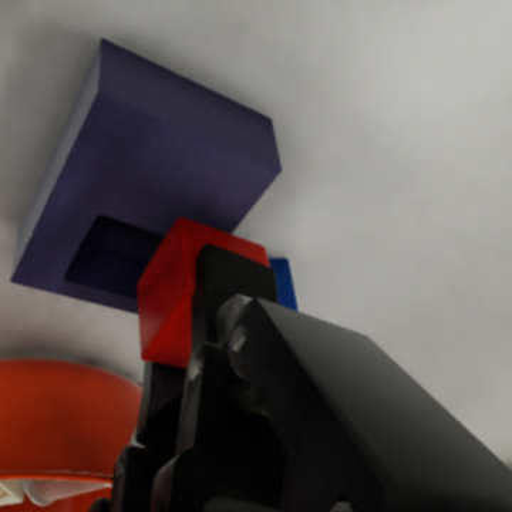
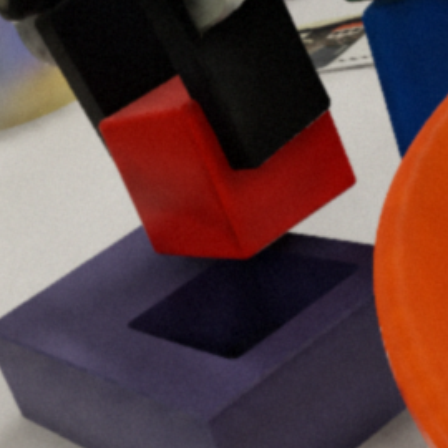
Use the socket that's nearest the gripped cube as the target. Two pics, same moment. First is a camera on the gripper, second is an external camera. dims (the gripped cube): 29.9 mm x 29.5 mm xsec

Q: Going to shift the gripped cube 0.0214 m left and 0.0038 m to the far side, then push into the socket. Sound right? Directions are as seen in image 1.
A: No. Tilt the gripped cube's back end 3° left and 6° to the far side, pivoting on its leading end. Then make that move, and push it straight in.
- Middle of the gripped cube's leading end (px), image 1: (199, 264)
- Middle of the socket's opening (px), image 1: (128, 263)
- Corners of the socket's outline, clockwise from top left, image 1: (97, 213), (197, 246), (154, 304), (61, 279)
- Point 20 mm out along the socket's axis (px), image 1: (127, 316)
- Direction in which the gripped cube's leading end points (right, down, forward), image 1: [-0.17, -0.74, 0.66]
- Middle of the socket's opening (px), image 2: (238, 297)
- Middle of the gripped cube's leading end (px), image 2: (252, 221)
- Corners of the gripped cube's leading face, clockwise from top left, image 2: (153, 256), (258, 186), (361, 183), (246, 263)
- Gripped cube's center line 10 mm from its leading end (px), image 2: (233, 175)
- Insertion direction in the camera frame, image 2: [0.39, 0.82, 0.42]
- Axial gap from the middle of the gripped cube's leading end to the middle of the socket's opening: 0.0043 m
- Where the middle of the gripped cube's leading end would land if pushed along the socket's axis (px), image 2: (259, 240)
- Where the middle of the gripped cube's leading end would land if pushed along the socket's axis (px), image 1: (199, 254)
